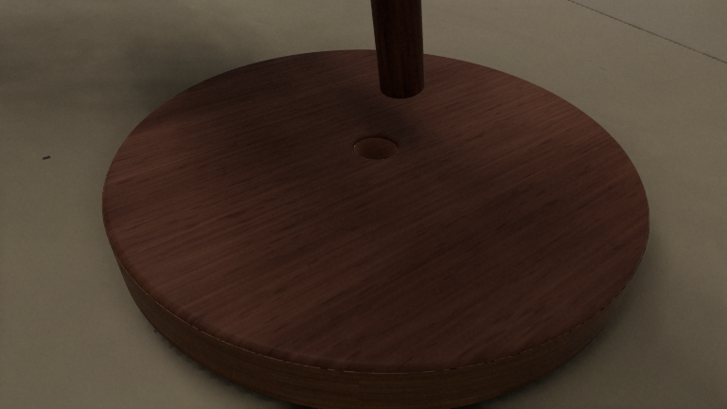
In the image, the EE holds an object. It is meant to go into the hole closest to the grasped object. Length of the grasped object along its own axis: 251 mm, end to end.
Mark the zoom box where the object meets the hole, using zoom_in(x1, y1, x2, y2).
zoom_in(300, 0, 510, 210)
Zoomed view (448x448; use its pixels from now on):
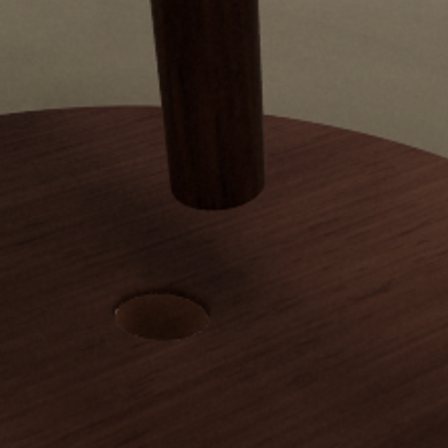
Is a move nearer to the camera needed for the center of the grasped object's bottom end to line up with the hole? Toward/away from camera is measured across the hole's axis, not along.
Yes
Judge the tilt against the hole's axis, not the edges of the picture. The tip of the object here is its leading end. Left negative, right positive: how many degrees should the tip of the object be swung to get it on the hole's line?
-7.9°
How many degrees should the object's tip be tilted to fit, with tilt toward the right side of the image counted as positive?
-7.9°
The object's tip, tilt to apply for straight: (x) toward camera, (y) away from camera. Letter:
x
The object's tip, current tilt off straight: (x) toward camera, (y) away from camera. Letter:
y
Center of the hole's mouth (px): (161, 311)
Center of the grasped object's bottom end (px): (218, 187)
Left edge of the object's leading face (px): (170, 191)
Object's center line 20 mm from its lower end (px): (206, 31)
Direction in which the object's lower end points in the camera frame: [0.12, 0.73, 0.67]
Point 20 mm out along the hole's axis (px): (167, 172)
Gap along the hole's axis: 17 mm
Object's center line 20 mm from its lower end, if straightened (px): (230, 26)
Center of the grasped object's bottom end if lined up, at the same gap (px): (166, 194)
